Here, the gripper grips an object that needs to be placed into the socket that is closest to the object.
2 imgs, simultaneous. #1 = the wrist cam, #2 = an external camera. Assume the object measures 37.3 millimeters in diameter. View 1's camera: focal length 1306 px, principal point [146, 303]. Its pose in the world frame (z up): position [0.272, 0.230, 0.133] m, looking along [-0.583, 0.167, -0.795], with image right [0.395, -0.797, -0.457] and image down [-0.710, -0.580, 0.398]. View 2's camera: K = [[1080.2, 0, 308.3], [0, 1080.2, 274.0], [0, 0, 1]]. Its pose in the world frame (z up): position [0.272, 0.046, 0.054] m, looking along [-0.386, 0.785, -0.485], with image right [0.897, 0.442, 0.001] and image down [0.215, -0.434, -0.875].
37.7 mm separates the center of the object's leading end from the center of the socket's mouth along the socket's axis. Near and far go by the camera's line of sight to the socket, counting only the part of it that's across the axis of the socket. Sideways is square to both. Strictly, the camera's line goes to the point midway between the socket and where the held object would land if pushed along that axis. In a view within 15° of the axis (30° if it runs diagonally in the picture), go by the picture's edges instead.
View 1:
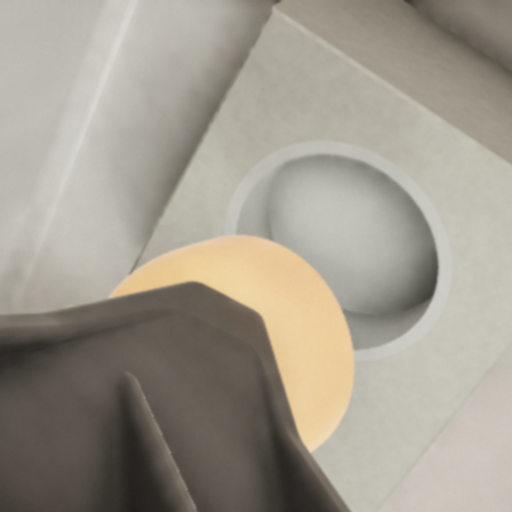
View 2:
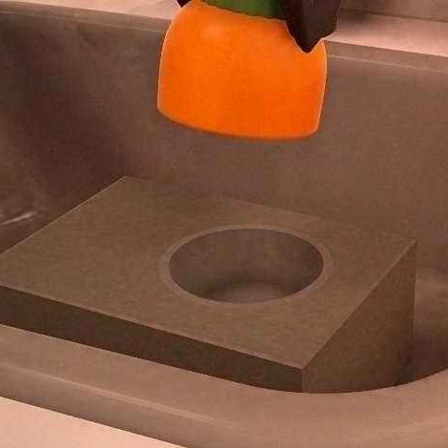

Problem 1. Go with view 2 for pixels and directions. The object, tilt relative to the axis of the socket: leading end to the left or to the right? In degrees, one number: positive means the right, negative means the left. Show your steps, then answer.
Leading end at [237, 116]
20 mm back along its center line: [248, 28]
If it were straight, that would be at [234, 30]
The difference has a component of 14.5 px to the right
At about 4.57 px/mm, that's 14.5 / 4.57 = 3.2 mm
Its tail end leans asin(3.2 / 20) = 9° that way, so its leading end points to the left
=> -9

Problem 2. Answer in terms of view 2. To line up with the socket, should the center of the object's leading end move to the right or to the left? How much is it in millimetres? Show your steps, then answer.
Leading end at [237, 116], socket at [245, 263]
Gap along the axis ≈ 37.7 mm
Pushed straight in, it lands at [242, 262]
Its miss has a component of 3.6 px to the left
Scale that way ≈ 4.1 px/mm
Offset = 3.6 / 4.1 = 0.9 mm
=> right, 0.9 mm

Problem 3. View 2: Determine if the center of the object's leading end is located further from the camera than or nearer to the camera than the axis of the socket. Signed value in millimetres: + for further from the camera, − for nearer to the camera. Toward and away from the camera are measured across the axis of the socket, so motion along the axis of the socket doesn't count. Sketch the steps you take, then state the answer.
View 2: leading end at [237, 116], socket at [245, 263]
View 1: leading end at [248, 349], socket at [333, 255]
Let g be the gap along the axis, d the offset away from view 2's camera, and s the offset to the right in view 2
s ≈ -0.9 mm
In view 2 it looks 33.4 mm out along the axis: 0.88 g + 0.47 d = 33.4
In view 1 it looks 0.3 mm across the axis (right is positive): -0.78 d - 0.62 s = 0.3
Solving: g = 37.8 mm, d = 0.3 mm
=> 0.3

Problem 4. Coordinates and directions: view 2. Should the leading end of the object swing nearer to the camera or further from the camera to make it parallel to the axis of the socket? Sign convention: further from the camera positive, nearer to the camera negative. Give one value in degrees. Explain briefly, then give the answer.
If it were straight, the object would be seen about 69° from end-on
It's seen about 76° from end-on
Its tail end leans 76 - 69 = 7° further from the camera, so its leading end points nearer to the camera
=> 7

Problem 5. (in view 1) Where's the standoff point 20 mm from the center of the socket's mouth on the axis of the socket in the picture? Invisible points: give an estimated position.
[292, 299]

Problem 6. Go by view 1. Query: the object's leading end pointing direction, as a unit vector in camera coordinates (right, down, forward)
[0.56, -0.23, 0.80]

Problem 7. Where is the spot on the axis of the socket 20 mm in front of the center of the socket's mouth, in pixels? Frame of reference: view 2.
[243, 188]

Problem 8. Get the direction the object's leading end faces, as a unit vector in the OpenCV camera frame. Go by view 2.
[-0.15, 0.92, 0.37]

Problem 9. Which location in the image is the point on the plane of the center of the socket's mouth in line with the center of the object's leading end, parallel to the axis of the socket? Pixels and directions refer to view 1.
[331, 259]
